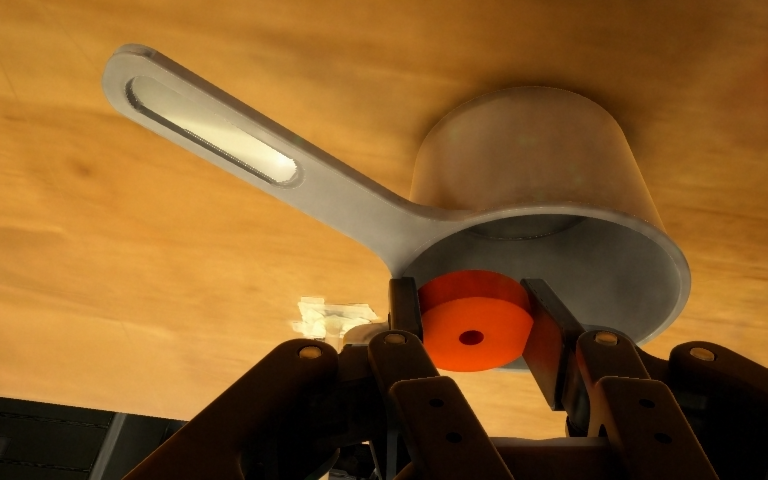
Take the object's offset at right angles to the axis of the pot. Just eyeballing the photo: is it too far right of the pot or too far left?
It's too far left.

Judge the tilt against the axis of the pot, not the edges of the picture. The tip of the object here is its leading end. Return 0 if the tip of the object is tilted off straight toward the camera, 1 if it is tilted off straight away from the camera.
1

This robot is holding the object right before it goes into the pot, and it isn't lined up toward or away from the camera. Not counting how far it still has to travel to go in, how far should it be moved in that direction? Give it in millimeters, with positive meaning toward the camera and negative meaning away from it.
-3.7 mm

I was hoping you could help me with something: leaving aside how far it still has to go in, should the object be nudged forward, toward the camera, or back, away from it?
back

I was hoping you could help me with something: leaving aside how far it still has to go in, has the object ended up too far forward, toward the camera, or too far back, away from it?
forward

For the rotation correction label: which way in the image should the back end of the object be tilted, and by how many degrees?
Left, 6°

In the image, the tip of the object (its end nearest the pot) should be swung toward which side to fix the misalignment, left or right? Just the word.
right

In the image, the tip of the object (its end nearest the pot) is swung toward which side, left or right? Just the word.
left
